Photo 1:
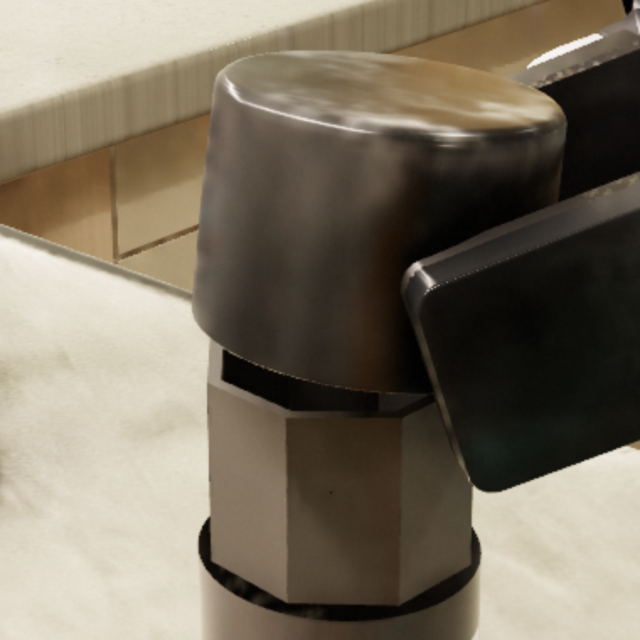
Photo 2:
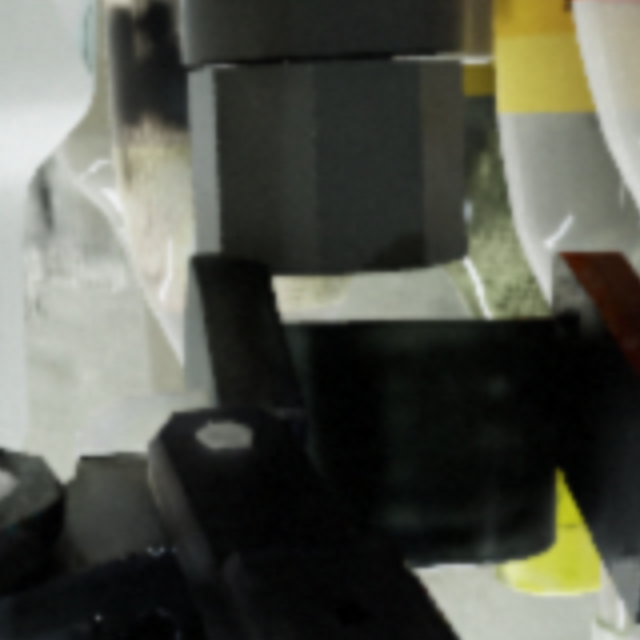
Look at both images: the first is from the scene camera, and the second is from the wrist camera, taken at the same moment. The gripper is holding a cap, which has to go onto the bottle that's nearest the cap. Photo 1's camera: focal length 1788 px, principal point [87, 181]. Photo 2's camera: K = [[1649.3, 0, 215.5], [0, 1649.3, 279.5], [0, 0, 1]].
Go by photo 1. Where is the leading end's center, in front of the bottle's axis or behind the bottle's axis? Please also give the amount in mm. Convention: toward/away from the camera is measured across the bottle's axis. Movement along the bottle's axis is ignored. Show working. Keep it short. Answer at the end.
Photo 1: leading end at [361, 328], bottle at [338, 358]
Photo 2: leading end at [396, 318], bottle at [330, 262]
Let g be the gap along the axis, d the offset away from photo 1's camera, and s the offset to the right in photo 1
s ≈ 2.3 mm
In photo 1 it looks 3.0 mm out along the axis: 0.91 g + 0.42 d = 3.0
In photo 2 it looks 6.8 mm across the axis (right is positive): -0.93 d + 0.36 s = 6.8
Solving: g = 6.3 mm, d = -6.4 mm
So: In front, 6.4 mm

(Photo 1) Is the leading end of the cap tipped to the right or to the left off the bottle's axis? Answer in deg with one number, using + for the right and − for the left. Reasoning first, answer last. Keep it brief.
Leading end at [361, 328]
20 mm back along its center line: [387, 131]
If it were straight, that would be at [363, 133]
The difference has a component of 24.5 px to the right
At about 10.73 px/mm, that's 24.5 / 10.73 = 2.3 mm
Its rear end leans asin(2.3 / 20) = 7° that way, so its leading end points to the left
So: -7

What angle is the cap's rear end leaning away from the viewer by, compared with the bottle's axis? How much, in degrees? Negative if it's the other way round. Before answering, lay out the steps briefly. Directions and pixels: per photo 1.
If it were straight, the cap would be seen about 66° from end-on
It's seen about 70° from end-on
Its rear end leans 70 - 66 = 4° away from the viewer, so its leading end points toward the viewer
So: +4

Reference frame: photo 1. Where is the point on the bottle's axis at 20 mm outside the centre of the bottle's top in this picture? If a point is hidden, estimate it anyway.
[338, 174]

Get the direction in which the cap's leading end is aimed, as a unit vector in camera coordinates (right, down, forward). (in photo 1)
[-0.08, 0.95, 0.29]

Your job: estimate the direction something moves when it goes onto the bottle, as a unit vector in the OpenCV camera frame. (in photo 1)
[0.04, 0.94, 0.33]

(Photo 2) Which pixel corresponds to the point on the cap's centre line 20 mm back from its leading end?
[400, 508]

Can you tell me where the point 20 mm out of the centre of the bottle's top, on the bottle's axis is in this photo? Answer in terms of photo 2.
[337, 448]

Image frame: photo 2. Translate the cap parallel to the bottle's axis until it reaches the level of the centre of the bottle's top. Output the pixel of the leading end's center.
[394, 259]

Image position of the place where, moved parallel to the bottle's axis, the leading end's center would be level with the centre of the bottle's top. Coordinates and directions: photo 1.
[361, 386]
